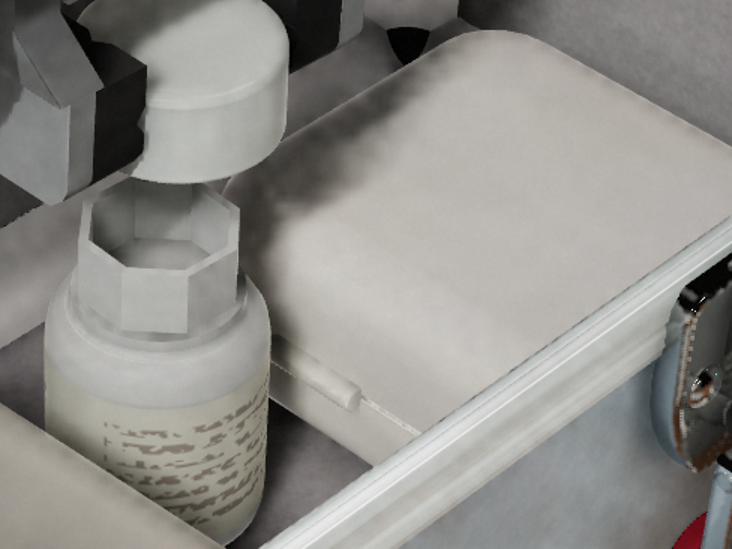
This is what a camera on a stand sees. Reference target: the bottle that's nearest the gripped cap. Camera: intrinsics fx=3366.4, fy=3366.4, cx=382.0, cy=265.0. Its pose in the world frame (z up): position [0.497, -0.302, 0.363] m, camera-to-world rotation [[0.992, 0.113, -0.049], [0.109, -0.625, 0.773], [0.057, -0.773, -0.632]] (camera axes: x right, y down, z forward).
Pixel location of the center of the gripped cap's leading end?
(179, 119)

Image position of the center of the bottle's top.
(159, 225)

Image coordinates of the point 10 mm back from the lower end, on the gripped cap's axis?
(179, 60)

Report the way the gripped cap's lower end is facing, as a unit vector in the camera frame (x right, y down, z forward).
[-0.05, 0.77, 0.63]

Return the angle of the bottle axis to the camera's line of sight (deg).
51 degrees

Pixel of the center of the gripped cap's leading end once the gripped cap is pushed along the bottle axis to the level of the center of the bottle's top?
(176, 248)

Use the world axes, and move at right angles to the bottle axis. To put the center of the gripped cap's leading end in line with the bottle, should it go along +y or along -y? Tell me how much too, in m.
+y, 0.0048 m

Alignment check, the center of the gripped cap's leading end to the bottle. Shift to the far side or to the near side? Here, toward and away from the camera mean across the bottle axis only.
Far side

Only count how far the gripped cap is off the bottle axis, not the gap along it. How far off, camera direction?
5.2 mm too close to the camera.

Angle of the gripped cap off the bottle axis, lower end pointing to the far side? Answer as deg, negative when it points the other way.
0

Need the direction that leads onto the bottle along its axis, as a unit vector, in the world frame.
[0.00, 0.00, -1.00]

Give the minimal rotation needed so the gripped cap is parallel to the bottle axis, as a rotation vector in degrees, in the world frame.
[0, 0, 0]

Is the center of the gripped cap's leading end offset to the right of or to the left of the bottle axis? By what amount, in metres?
Right, 0.0024 m

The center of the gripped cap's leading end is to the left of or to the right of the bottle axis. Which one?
Right

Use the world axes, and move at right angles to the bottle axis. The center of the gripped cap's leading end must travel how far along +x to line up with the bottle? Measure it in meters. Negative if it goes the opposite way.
-0.0031
